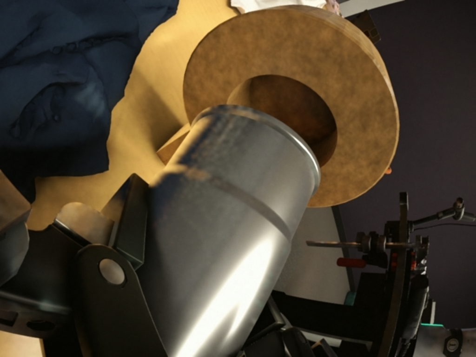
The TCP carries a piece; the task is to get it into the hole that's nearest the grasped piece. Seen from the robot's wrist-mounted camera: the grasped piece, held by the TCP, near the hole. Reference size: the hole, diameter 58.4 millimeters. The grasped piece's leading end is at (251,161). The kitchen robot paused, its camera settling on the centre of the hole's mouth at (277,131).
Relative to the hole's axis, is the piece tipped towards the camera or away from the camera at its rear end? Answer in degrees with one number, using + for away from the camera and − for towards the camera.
9.3
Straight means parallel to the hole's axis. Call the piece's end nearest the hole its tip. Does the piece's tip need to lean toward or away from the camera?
It needs to lean away from the camera.
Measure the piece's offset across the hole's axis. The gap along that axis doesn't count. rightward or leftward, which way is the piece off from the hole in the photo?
leftward
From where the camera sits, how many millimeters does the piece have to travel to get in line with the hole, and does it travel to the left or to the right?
3 mm, to the right
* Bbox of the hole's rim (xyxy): [225, 74, 336, 175]
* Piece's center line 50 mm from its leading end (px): (188,272)
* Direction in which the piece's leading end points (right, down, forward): [0.45, -0.78, 0.44]
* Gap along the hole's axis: 26 mm
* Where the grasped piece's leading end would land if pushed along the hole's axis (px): (273,128)
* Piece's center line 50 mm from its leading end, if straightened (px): (183,267)
